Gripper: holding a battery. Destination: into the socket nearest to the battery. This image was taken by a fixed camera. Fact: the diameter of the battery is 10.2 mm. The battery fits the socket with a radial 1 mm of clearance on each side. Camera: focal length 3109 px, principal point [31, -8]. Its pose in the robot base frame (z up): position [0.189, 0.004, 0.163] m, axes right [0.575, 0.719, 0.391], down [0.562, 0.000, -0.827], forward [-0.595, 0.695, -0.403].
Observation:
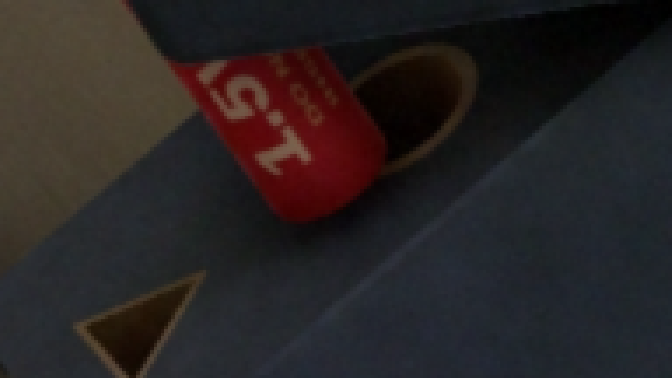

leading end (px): [333, 180]
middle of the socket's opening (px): [394, 111]
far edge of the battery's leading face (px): [316, 155]
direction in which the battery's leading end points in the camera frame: [0.55, 0.75, 0.37]
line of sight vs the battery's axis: 62°
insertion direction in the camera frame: [0.54, 0.70, 0.46]
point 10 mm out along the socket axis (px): [330, 22]
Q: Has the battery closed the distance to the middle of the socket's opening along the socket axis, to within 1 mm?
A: yes
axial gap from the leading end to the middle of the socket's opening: 1 mm
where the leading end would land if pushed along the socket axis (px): [337, 185]
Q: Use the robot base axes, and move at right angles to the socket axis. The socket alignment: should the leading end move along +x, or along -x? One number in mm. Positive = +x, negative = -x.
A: -2
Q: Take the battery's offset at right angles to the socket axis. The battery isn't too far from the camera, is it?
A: No, it isn't.
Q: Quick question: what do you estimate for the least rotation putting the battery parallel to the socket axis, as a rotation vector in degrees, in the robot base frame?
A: [2, 3, 5]
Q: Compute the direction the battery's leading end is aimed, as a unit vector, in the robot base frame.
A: [0.51, 0.65, -0.55]
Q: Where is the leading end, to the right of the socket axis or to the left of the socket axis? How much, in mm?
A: 7 mm left
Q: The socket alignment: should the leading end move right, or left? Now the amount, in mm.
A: 7 mm right
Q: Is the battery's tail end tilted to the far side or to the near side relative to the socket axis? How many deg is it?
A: 6° to the far side
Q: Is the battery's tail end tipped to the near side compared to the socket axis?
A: no
